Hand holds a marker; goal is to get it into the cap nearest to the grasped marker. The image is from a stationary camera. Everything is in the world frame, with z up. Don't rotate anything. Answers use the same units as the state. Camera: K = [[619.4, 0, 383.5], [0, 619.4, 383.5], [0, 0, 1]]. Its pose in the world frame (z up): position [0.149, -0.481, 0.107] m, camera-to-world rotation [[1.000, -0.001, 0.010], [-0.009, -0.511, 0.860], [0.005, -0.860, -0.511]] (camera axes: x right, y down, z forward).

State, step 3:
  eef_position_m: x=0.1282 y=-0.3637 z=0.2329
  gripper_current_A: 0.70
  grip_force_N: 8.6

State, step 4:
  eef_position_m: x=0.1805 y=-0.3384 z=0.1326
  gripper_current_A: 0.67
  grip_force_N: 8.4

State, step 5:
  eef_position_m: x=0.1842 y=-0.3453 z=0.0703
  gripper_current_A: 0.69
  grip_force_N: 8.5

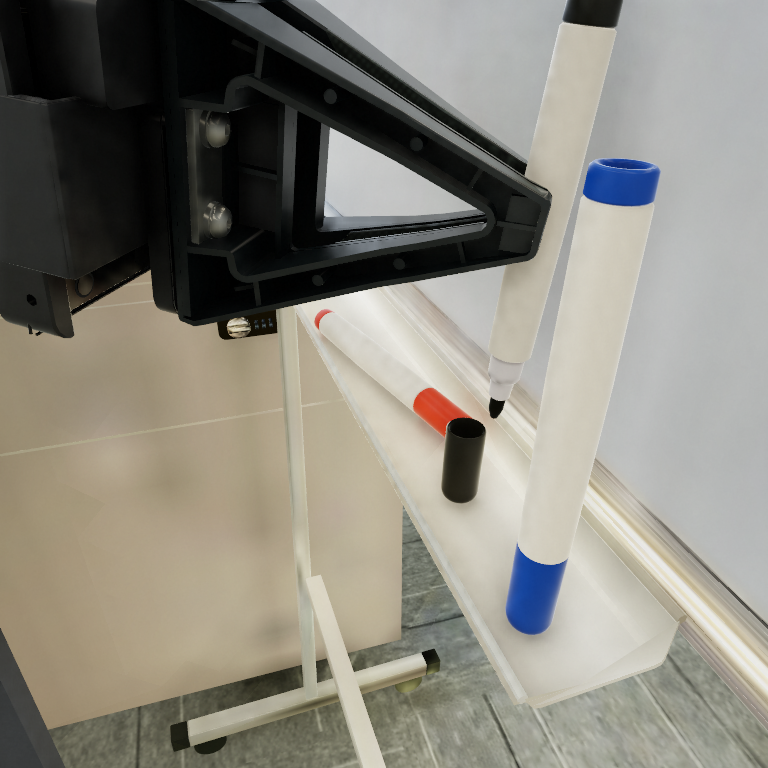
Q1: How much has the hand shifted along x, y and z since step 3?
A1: x=0.0560 y=0.0184 z=-0.1626
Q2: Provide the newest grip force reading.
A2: 8.5 N
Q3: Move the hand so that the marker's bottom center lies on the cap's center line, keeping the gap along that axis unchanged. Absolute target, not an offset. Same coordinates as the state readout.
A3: x=0.1771 y=-0.3463 z=0.0703
